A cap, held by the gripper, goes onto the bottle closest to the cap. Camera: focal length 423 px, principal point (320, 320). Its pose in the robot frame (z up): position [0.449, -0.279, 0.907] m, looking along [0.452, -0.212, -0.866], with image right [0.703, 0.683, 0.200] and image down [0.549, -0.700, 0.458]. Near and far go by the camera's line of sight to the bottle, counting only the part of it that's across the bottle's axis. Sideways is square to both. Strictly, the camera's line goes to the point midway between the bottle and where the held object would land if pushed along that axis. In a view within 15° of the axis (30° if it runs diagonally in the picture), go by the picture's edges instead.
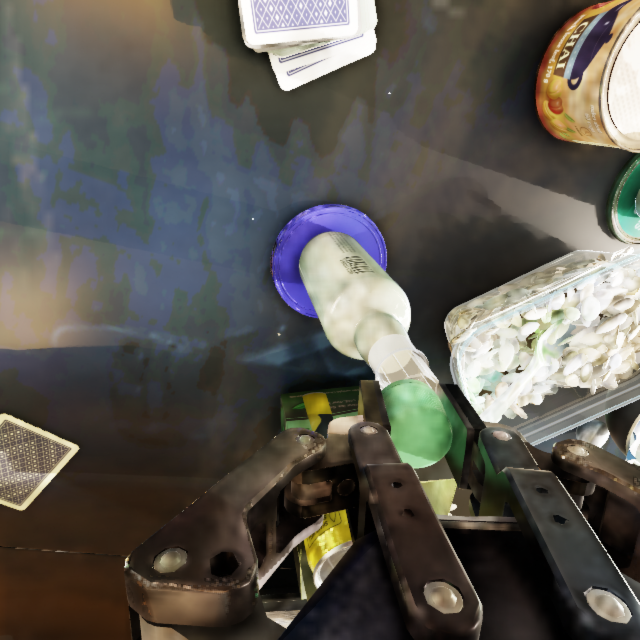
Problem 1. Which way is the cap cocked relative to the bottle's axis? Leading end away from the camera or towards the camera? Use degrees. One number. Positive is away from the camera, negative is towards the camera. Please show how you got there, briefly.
If it were straight, the cap would be seen about 45° from end-on
It's seen about 31° from end-on
Its tail end leans 45 - 31 = 14° towards the camera, so its leading end points away from the camera
So: 14

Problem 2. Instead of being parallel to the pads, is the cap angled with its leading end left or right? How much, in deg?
0°

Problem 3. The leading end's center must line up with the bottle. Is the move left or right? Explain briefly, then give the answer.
Leading end at (406, 407), bottle at (416, 393)
Gap along the axis ≈ 7.2 mm
Pushed straight on, it lands at (399, 396)
Its miss has a component of 15.6 px left
Scale that way ≈ 2.48 px/mm
Offset = 15.6 / 2.48 = 6.3 mm
So: right

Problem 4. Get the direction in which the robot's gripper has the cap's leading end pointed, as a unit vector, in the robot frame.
[0.28, 0.03, -0.96]

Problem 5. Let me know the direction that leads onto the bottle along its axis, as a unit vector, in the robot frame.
[0.00, 0.00, -1.00]

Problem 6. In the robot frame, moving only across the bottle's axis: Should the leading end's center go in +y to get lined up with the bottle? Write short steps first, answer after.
Move right ≈ 6.3 mm, along [0.27, 0.96, 0.00]
Move away from the camera ≈ 3.1 mm, along [0.96, -0.27, 0.00]
y: 6.3 × 0.96 + 3.1 × -0.27 = 5.2 mm
So: yes

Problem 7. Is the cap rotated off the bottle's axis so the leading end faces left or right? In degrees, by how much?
right, 6°

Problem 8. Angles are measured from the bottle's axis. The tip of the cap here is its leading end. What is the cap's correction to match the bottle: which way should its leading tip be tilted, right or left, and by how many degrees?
Left, 6 degrees
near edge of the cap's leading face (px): (391, 382)
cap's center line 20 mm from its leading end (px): (416, 437)
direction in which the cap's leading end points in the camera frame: [0.03, -0.31, 0.95]
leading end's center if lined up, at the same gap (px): (423, 404)
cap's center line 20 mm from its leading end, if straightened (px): (428, 444)
